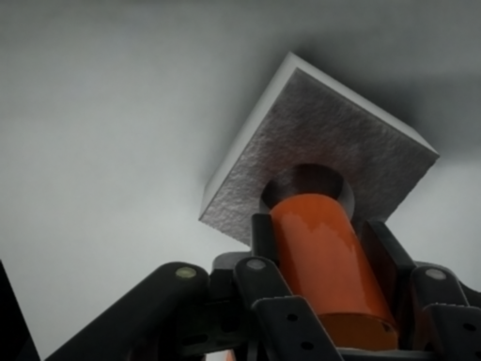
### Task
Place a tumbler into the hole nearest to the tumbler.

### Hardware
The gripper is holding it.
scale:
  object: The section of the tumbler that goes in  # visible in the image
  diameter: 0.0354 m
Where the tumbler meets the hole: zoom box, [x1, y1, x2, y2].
[100, 40, 400, 340]
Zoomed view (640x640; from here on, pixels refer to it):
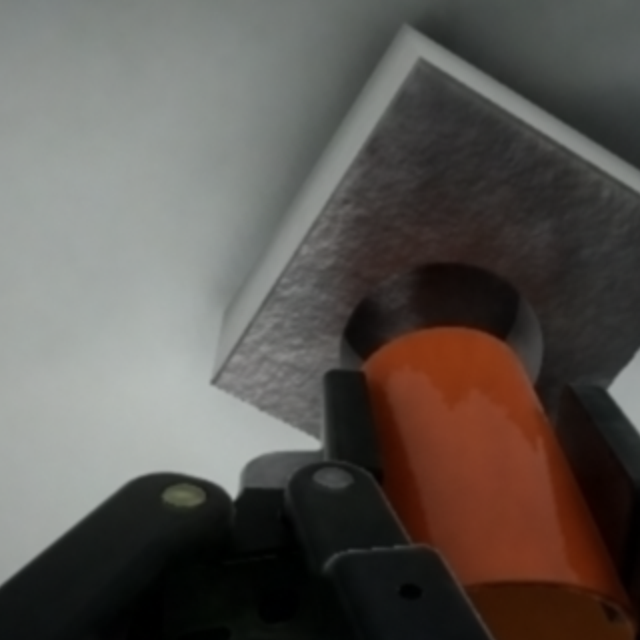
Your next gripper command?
Swing the tumbler's back end 17° to the near side, pivoting on its leading end. Shift the tumbler 1.8 mm right and 2.2 mm to the near side. Then guide it straight in.
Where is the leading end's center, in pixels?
[437, 387]
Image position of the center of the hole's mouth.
[440, 356]
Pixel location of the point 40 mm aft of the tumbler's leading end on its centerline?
[477, 585]
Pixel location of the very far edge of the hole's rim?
[459, 440]
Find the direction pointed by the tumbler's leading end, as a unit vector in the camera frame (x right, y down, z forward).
[-0.05, -0.66, 0.75]
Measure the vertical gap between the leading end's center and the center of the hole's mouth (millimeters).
6.7 mm
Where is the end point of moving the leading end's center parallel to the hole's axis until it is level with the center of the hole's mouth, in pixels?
[433, 368]
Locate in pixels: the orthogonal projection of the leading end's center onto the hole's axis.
[444, 374]
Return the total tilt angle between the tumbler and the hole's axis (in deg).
17°
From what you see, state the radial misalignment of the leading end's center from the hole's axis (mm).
2.9 mm
